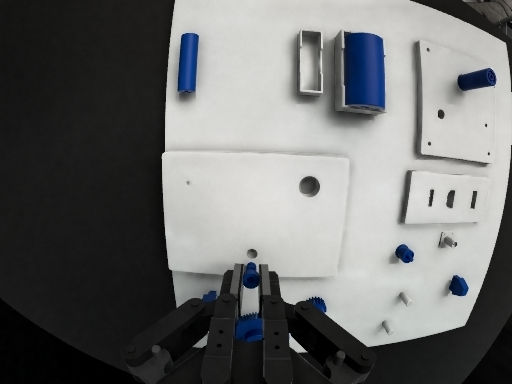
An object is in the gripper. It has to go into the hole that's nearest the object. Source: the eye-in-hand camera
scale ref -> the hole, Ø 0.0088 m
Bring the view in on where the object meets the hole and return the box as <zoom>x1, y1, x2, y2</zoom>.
<zoom>210, 200, 310, 300</zoom>
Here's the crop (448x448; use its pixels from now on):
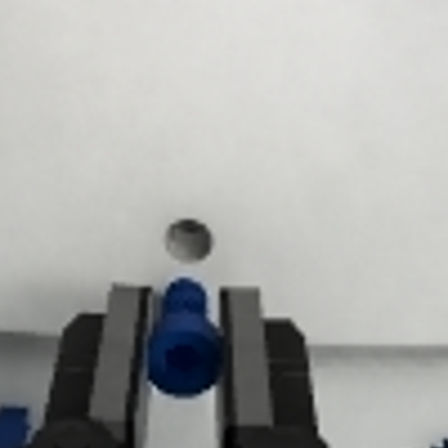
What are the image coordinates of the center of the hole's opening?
[188, 242]
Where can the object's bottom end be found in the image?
[185, 298]
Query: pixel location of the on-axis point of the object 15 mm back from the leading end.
[184, 331]
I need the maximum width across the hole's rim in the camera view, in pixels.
48
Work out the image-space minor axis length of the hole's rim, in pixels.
43
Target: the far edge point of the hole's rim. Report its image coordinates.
[186, 263]
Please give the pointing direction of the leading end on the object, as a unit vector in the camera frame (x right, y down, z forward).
[-0.01, -0.11, 0.99]
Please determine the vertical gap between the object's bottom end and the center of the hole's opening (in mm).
6.1
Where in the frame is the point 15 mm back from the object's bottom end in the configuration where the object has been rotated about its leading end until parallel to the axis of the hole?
[181, 338]
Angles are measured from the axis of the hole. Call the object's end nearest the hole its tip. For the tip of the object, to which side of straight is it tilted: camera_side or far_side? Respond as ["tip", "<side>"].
["tip", "far_side"]
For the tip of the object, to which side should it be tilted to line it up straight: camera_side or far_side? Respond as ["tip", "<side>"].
["tip", "camera_side"]
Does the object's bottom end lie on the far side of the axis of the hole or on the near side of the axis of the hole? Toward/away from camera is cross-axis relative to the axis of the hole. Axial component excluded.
far side
